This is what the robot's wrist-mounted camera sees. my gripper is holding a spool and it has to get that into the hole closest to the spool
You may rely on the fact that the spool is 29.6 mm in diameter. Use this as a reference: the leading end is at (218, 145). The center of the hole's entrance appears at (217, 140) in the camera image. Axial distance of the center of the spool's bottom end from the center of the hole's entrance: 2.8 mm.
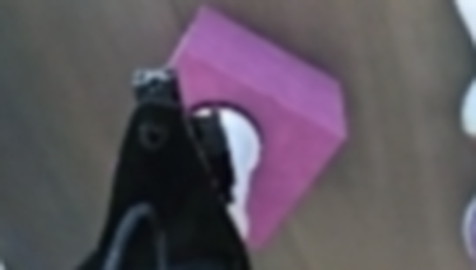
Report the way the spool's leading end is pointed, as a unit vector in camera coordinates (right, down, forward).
[0.11, -0.32, 0.94]
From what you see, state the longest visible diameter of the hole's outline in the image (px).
90
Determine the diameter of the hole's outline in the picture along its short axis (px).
77
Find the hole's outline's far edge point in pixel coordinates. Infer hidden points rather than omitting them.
(208, 177)
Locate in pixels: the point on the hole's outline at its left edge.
(174, 129)
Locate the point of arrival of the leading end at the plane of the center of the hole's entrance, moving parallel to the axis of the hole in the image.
(219, 141)
